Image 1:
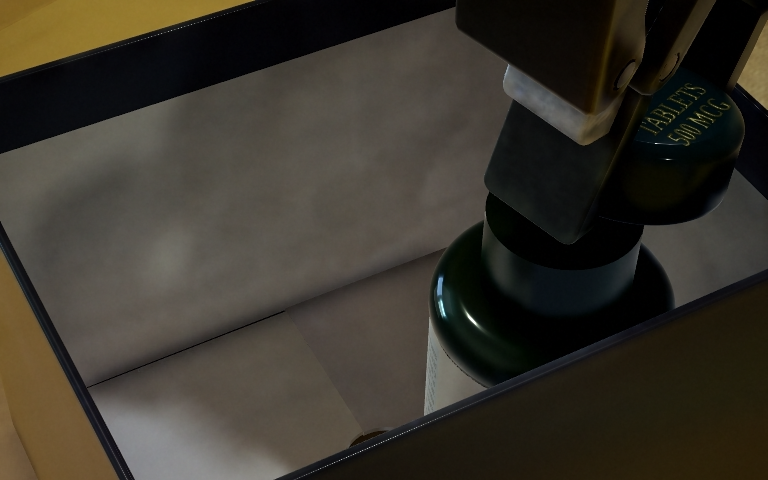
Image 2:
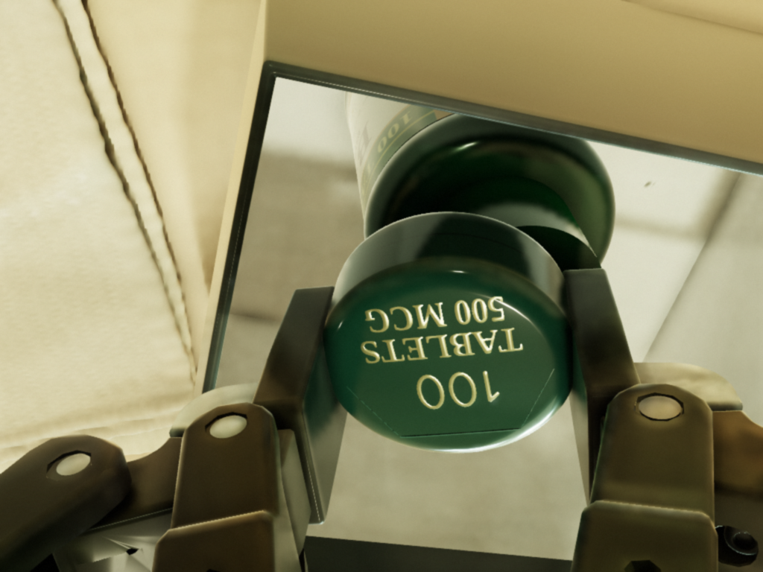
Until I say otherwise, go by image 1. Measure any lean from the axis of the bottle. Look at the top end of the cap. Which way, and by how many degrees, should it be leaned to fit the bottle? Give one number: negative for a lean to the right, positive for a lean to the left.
+4°

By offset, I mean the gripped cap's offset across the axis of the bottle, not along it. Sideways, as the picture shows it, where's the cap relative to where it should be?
Too far right

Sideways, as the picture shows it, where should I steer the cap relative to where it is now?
Further left

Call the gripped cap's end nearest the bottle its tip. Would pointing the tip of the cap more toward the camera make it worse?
Yes

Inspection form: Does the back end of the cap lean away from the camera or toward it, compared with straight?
The back end leans 11° away from the camera.

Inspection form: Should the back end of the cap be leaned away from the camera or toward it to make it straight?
The back end should be leaned 11° toward the camera.

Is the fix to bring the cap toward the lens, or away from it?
Toward the lens, 9 mm.

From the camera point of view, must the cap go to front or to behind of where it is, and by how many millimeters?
To front, 9 mm

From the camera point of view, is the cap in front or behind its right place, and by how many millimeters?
Behind, 9 mm
